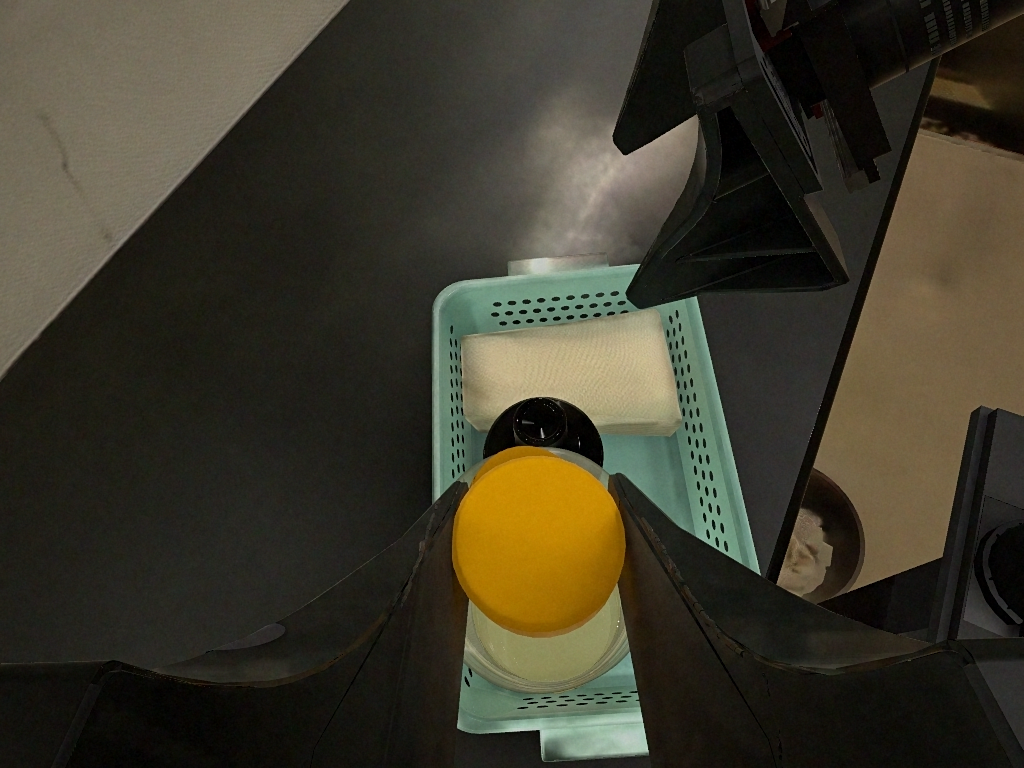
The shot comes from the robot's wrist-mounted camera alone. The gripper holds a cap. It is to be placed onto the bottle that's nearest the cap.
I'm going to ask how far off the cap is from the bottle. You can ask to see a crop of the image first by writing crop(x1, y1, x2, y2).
crop(300, 368, 700, 768)
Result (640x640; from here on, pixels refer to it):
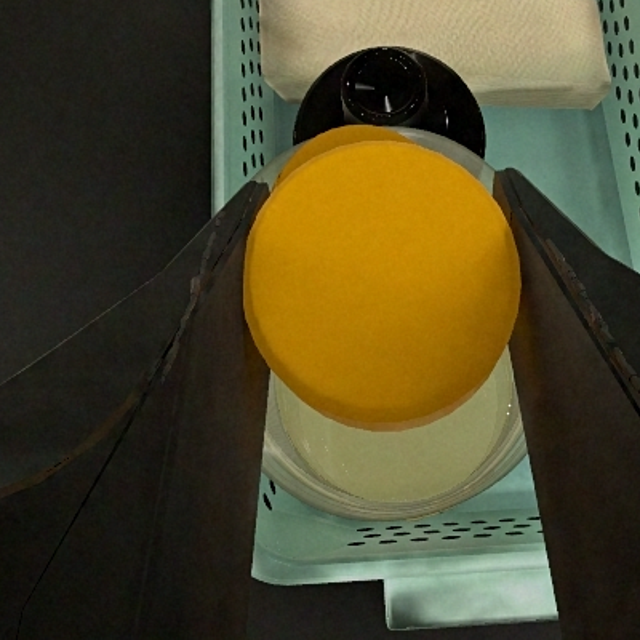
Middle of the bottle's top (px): [358, 206]
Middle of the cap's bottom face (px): [383, 295]
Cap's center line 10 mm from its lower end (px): [380, 279]
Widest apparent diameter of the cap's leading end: 259 px
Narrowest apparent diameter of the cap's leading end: 252 px
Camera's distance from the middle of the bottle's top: 15.6 cm
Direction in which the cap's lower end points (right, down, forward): [0.07, 0.44, 0.90]
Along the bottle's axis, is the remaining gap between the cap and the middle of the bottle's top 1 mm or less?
No
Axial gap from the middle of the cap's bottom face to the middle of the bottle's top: 18 mm
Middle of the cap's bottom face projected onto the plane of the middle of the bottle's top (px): [387, 320]
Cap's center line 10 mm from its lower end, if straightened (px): [380, 279]
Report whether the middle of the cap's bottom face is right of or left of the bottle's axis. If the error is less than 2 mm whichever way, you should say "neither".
Right
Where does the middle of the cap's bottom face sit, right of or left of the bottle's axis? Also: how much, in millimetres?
4 mm right
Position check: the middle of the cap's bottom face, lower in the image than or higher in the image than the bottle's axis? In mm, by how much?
17 mm lower
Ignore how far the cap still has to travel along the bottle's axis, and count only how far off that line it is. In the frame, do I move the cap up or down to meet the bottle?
up
